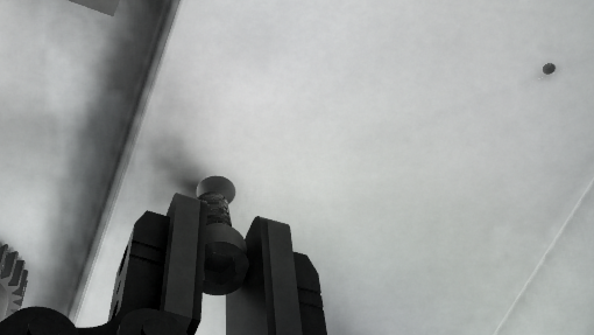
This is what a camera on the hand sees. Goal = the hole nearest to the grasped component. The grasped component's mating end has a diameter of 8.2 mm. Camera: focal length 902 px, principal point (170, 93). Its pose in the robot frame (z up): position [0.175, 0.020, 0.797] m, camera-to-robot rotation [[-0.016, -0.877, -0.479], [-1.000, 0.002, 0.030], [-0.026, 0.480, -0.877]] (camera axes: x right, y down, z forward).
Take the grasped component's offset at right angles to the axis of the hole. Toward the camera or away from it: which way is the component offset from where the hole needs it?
Away

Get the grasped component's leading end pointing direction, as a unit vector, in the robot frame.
[-0.17, 0.04, -0.99]

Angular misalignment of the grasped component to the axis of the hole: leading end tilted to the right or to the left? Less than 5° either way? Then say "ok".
ok

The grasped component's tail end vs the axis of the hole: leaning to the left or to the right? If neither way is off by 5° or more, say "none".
none

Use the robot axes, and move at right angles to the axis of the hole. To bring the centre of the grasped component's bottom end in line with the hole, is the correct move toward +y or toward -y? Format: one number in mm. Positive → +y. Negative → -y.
-1.3

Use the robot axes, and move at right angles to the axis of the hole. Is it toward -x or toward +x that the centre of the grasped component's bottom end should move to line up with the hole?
+x

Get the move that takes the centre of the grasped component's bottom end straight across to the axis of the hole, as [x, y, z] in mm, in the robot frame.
[1.3, -1.3, 0.0]

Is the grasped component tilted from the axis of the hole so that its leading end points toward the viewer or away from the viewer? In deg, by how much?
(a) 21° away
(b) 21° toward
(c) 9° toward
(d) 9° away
d
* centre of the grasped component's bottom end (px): (210, 207)
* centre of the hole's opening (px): (215, 192)
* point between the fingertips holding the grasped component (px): (216, 262)
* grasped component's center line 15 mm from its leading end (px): (214, 237)
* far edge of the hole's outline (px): (216, 207)
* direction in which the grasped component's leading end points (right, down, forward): [-0.02, -0.33, 0.94]
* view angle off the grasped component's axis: 27°
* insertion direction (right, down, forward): [0.03, -0.48, 0.88]
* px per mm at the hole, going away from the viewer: 3.5
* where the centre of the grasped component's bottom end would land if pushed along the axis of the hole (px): (210, 196)
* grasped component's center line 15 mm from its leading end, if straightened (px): (211, 247)
